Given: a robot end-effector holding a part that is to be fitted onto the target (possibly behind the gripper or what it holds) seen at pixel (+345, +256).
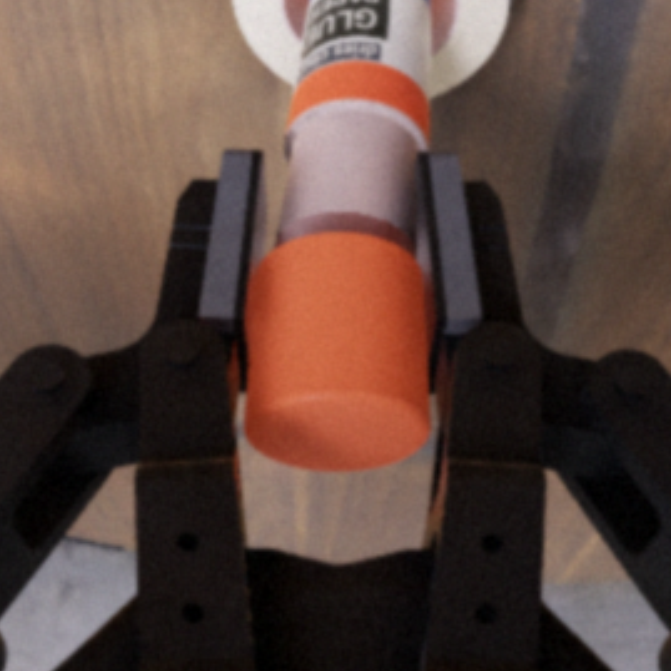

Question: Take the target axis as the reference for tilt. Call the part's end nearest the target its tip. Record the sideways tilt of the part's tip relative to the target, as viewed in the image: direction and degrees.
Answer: Left, 5°

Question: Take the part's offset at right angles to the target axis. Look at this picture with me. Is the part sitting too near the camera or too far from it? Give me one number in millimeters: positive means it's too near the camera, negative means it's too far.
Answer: +1.6 mm
